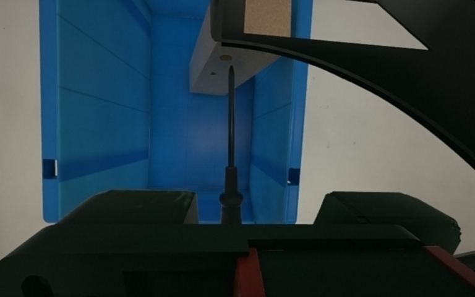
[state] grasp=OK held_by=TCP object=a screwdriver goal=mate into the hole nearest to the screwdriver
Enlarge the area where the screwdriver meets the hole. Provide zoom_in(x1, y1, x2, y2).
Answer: zoom_in(180, 10, 280, 110)
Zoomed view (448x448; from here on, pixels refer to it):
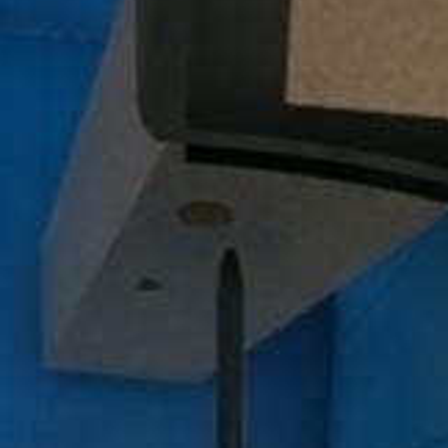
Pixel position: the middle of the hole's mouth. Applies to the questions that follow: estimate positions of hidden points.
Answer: (205, 214)
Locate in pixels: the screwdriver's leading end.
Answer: (230, 248)
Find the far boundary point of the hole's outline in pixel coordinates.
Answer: (205, 227)
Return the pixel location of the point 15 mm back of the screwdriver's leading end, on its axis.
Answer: (230, 358)
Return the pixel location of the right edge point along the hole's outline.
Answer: (235, 215)
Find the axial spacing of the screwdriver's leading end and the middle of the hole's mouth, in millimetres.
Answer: 3.9
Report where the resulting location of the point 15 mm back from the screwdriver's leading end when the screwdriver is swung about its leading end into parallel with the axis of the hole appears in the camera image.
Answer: (229, 357)
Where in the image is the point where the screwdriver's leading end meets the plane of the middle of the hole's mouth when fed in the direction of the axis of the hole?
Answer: (230, 220)
